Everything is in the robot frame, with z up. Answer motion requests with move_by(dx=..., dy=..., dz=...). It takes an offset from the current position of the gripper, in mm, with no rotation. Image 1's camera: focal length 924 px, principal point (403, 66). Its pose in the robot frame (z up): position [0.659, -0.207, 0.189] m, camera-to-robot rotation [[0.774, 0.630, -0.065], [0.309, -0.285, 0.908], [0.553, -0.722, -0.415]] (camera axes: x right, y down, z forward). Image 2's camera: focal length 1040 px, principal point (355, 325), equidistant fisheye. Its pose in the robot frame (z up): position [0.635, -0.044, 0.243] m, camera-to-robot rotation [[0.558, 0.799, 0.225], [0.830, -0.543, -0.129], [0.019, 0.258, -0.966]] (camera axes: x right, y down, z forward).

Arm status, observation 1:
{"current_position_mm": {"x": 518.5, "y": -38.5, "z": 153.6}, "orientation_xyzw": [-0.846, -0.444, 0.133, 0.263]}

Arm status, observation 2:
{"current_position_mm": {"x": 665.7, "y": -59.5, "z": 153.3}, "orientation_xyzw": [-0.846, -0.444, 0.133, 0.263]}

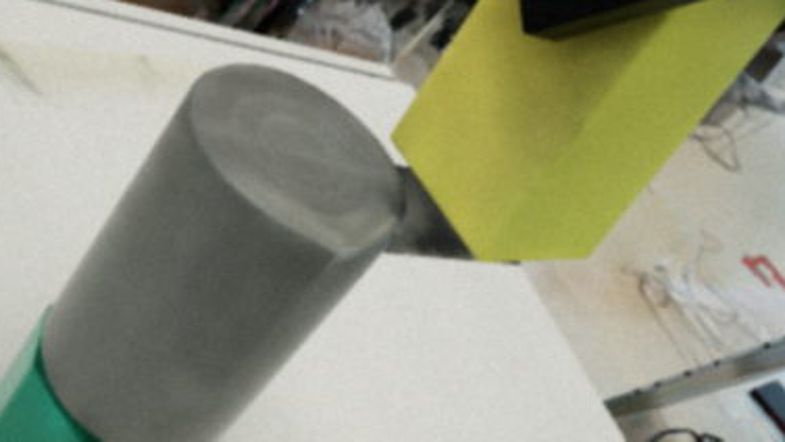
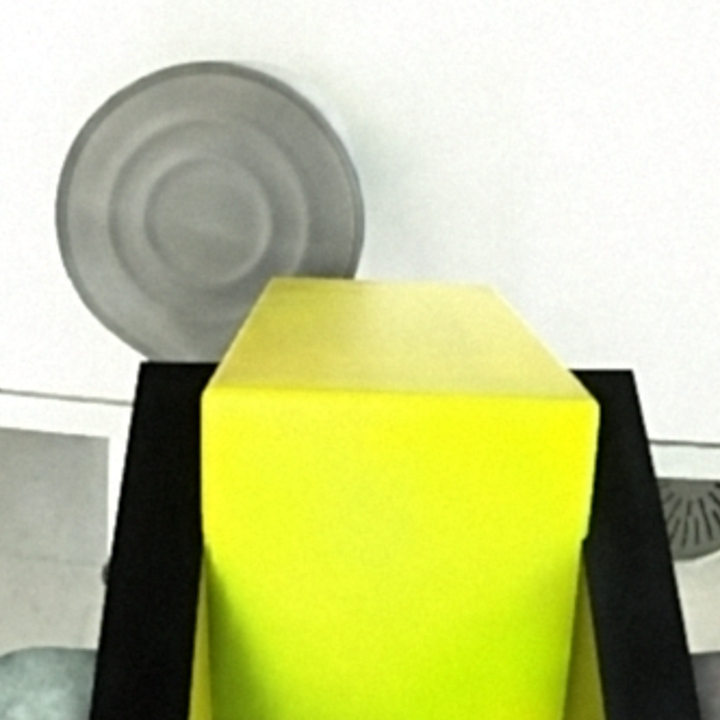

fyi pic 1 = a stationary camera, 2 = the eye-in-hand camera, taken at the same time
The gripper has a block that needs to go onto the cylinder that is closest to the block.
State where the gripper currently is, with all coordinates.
{"x": 665.7, "y": -59.5, "z": 153.3}

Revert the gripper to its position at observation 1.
move_by(dx=-147.2, dy=21.0, dz=0.3)

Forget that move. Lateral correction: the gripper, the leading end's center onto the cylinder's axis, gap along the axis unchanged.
move_by(dx=-29.8, dy=-8.4, dz=0.0)
